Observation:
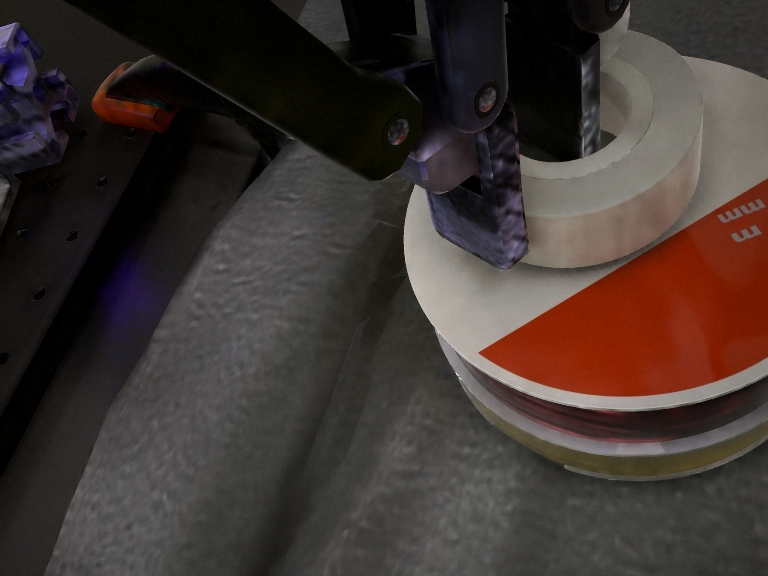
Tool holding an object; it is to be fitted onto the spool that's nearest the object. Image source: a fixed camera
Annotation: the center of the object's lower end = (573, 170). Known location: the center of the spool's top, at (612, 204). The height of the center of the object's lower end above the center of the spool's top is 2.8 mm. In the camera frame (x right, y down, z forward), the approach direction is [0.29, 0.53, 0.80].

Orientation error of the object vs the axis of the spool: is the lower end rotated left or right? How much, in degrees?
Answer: right, 1 deg
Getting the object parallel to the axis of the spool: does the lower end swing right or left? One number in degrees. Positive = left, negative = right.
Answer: +1
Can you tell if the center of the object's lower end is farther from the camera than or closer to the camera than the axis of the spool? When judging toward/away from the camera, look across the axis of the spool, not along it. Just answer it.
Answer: farther
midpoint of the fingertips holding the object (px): (516, 204)
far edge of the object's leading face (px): (567, 88)
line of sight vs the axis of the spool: 38 deg
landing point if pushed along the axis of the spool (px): (574, 178)
